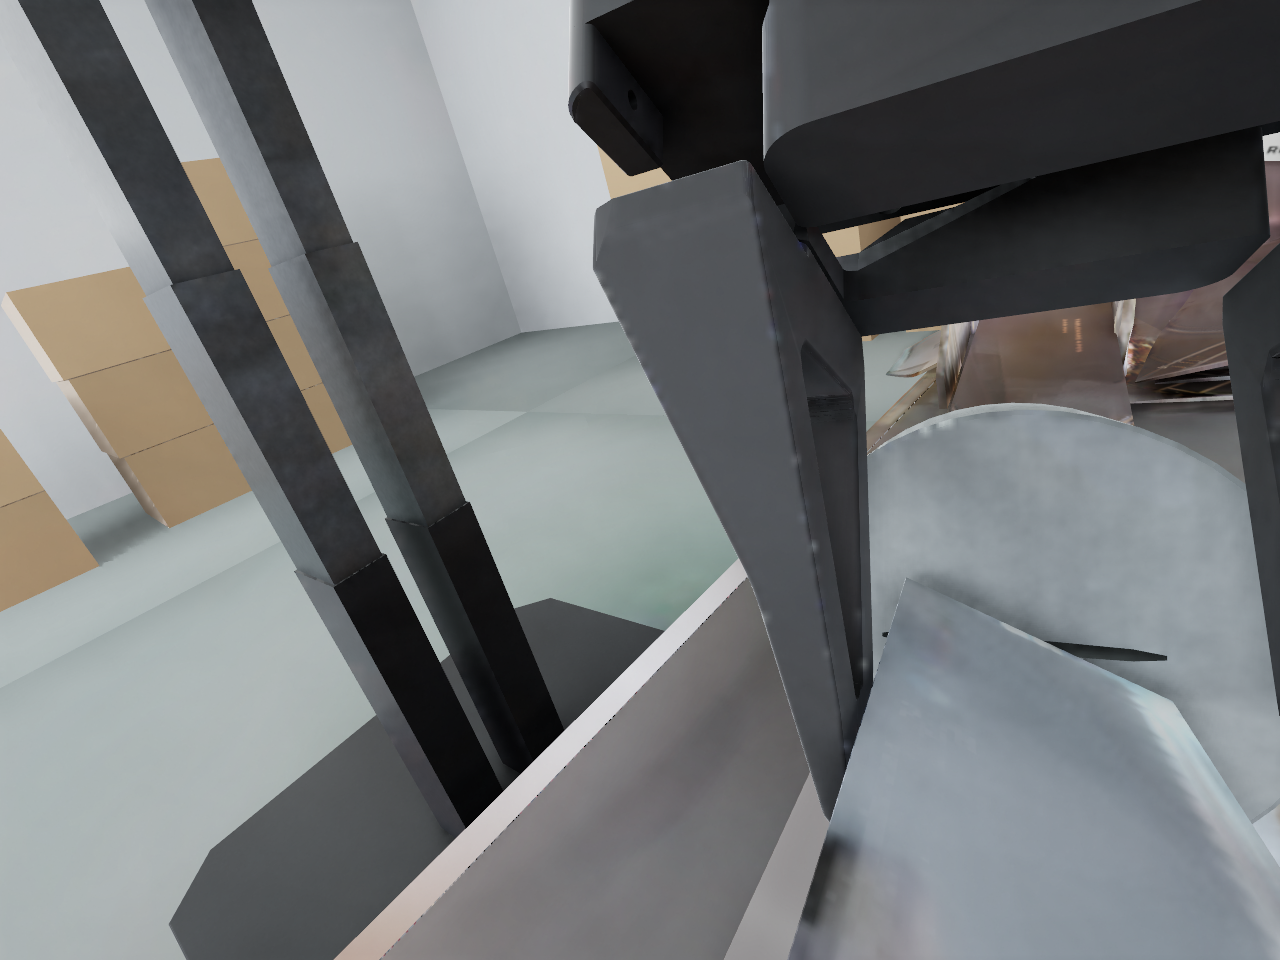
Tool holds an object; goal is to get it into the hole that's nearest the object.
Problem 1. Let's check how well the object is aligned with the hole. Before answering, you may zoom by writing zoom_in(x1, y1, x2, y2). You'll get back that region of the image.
zoom_in(620, 300, 1280, 960)
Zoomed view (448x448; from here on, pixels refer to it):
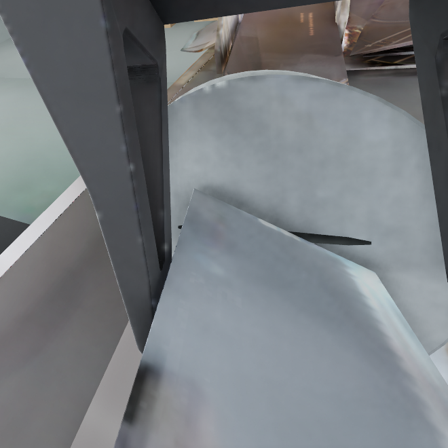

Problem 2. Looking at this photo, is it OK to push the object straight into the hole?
Not yet. Move the object 3 mm left and 3 mm farther from the camera. Then slide it straight in.
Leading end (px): (277, 227)
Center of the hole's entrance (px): (265, 234)
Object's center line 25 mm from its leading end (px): (286, 266)
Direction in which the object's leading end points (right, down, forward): [0.46, -0.14, 0.87]
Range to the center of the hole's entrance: 14.9 cm
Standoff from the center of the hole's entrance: 3 mm
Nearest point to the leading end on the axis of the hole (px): (266, 238)
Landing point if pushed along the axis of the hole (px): (276, 223)
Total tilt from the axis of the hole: 1°
